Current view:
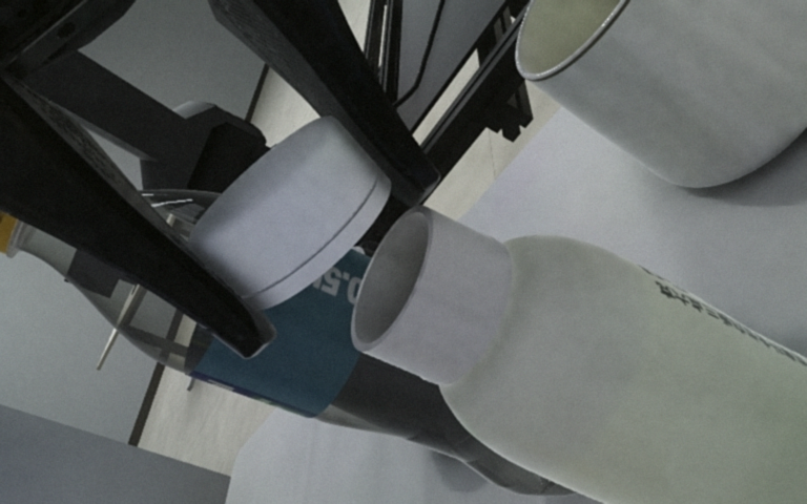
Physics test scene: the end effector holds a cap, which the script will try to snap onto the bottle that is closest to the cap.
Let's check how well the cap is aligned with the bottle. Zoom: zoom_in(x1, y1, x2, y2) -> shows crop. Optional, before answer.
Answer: zoom_in(170, 0, 560, 390)
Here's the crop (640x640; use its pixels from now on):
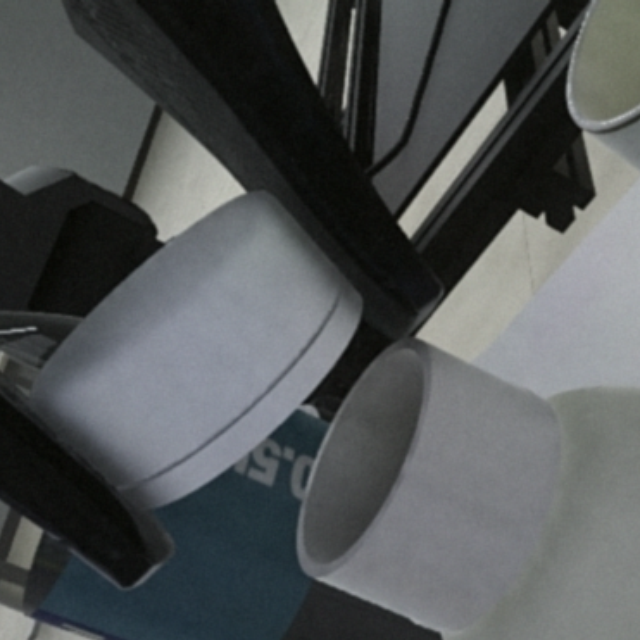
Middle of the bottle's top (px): (360, 454)
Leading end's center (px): (240, 394)
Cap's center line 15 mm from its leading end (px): (158, 306)
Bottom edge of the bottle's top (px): (305, 575)
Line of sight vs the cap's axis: 74°
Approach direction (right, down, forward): [0.85, 0.40, 0.34]
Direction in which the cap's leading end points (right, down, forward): [0.61, 0.70, 0.36]
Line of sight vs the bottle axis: 70°
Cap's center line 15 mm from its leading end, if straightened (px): (129, 343)
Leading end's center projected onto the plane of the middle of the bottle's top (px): (356, 447)
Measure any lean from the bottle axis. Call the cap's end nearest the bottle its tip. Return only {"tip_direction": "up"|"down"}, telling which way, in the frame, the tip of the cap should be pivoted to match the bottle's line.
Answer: {"tip_direction": "up"}
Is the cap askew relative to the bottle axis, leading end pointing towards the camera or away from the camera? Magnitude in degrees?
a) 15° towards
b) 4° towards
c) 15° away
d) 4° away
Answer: d
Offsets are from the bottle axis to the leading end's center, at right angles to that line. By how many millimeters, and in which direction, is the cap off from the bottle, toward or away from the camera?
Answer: 2.6 mm away from the camera
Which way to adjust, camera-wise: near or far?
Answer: Near.
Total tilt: 22°
